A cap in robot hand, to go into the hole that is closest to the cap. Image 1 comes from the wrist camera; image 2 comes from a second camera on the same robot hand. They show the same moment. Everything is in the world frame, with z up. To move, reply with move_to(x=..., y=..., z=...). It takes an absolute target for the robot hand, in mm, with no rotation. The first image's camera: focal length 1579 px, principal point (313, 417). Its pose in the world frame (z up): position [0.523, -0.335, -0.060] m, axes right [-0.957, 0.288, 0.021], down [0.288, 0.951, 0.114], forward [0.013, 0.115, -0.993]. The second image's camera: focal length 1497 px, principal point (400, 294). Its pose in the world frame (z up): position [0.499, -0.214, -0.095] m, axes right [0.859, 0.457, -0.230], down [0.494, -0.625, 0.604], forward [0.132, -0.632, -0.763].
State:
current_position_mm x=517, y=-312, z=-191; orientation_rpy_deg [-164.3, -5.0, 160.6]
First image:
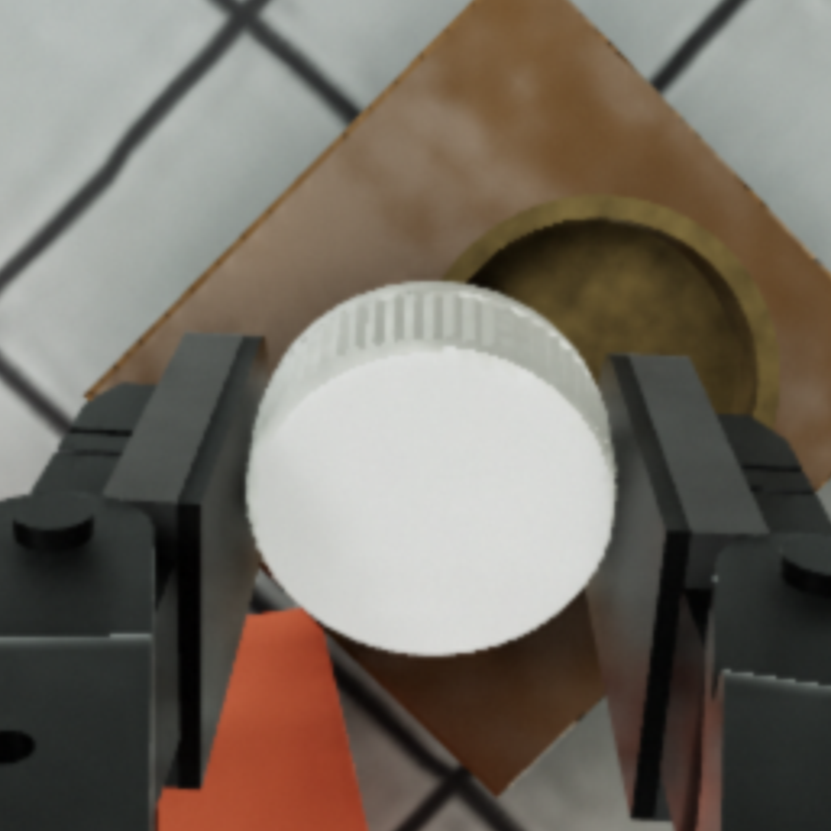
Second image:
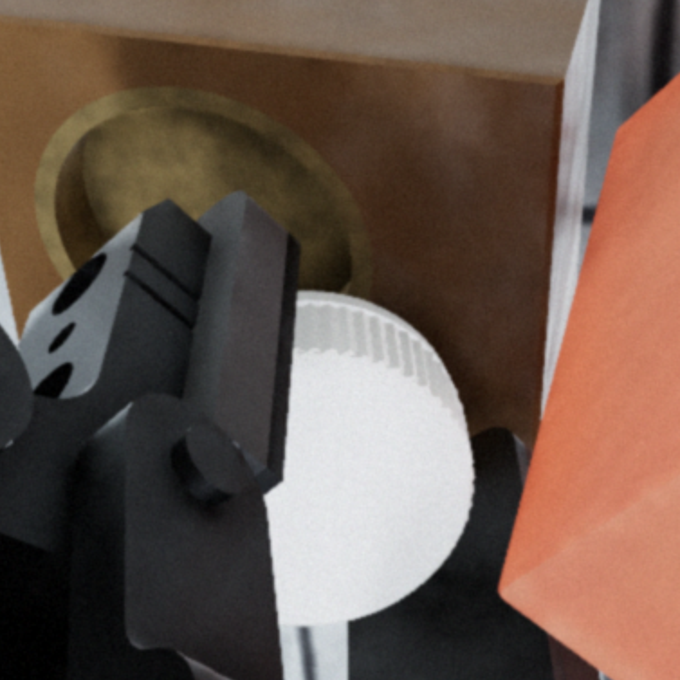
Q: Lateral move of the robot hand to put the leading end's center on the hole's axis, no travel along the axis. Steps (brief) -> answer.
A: Now at x=517, y=-312, z=-191
Move by x=-17, y=2, z=0
x: 517 - 17 = 500
y: -312 + 2 = -310
z: -191 + 0 = -191
=> move_to(x=500, y=-310, z=-191)
